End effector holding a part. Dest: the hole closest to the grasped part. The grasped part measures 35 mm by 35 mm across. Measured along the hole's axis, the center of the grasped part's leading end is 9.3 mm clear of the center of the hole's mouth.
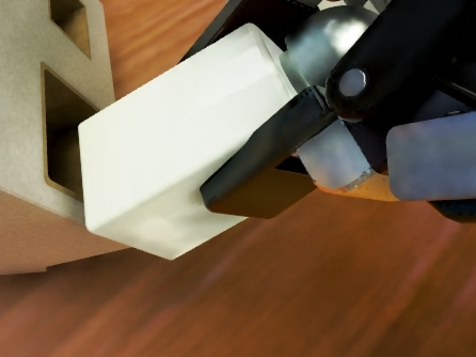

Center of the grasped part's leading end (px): (123, 192)
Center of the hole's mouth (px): (79, 142)
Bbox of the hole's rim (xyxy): [43, 67, 112, 212]
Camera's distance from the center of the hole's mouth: 14.4 cm
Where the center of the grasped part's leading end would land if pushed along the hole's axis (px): (96, 200)
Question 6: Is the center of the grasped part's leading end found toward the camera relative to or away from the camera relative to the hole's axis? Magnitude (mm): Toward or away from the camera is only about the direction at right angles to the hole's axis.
1 mm toward
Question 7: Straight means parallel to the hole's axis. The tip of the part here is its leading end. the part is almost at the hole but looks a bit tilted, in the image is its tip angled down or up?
its tip is angled down.
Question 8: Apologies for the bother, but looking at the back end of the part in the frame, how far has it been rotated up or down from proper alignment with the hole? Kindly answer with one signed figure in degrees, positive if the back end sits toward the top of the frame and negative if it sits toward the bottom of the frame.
+12°
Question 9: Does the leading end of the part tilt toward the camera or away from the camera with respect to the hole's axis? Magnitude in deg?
11 deg away
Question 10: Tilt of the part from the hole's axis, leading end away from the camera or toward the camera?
Away
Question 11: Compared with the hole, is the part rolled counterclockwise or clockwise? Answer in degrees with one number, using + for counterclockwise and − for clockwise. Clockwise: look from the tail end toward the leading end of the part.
-7
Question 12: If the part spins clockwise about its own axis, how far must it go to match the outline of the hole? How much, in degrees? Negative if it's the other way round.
-7
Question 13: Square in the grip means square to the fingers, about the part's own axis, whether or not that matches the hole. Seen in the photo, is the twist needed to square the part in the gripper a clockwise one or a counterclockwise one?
It's a counterclockwise twist.
